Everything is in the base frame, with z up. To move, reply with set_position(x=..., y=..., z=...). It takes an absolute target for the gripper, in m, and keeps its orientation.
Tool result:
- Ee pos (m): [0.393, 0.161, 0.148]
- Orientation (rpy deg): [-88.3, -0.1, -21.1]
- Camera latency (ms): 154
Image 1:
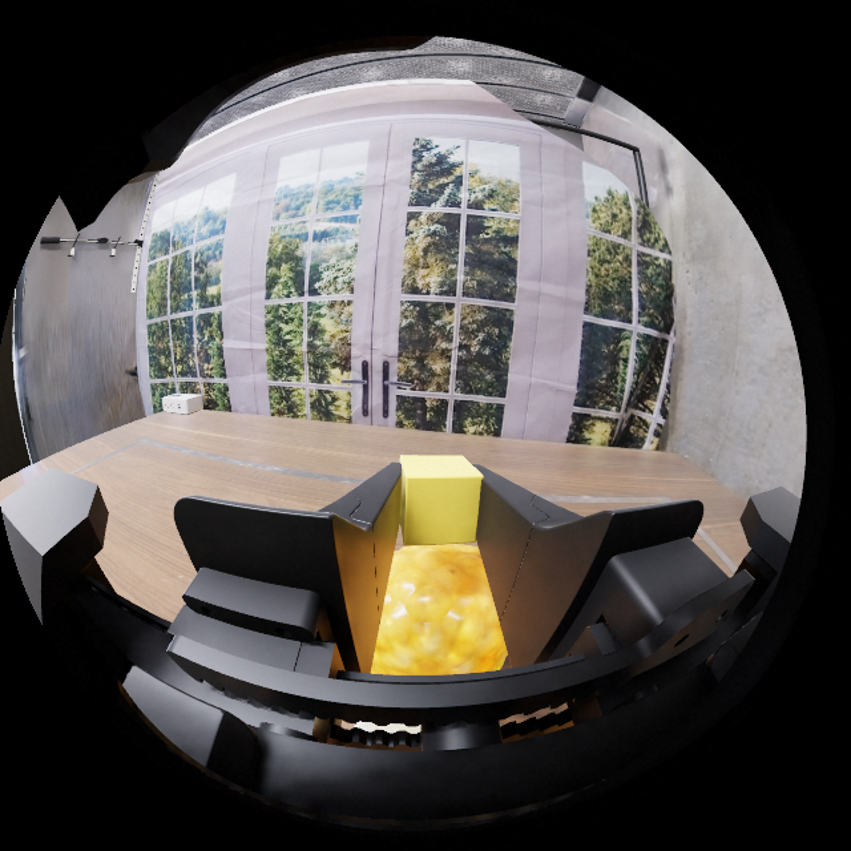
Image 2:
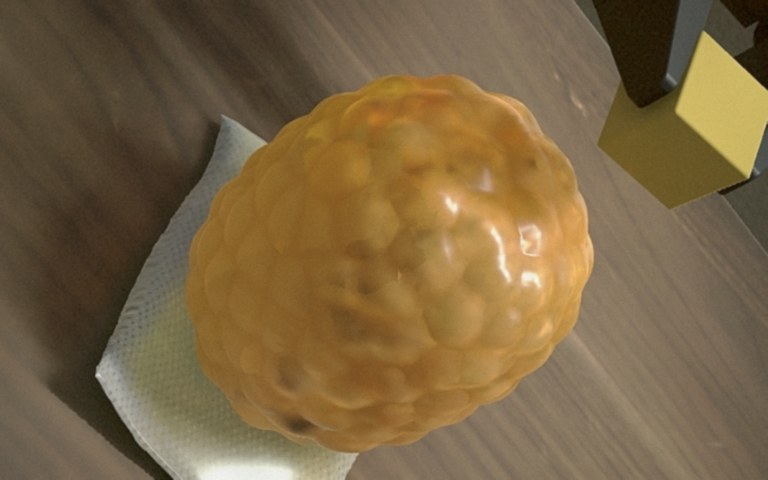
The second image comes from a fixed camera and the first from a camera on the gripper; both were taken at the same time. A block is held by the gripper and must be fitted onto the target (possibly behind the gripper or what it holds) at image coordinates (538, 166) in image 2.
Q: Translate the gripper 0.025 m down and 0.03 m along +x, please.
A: set_position(x=0.423, y=0.161, z=0.123)

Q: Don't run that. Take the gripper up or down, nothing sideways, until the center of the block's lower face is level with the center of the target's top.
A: set_position(x=0.393, y=0.161, z=0.122)
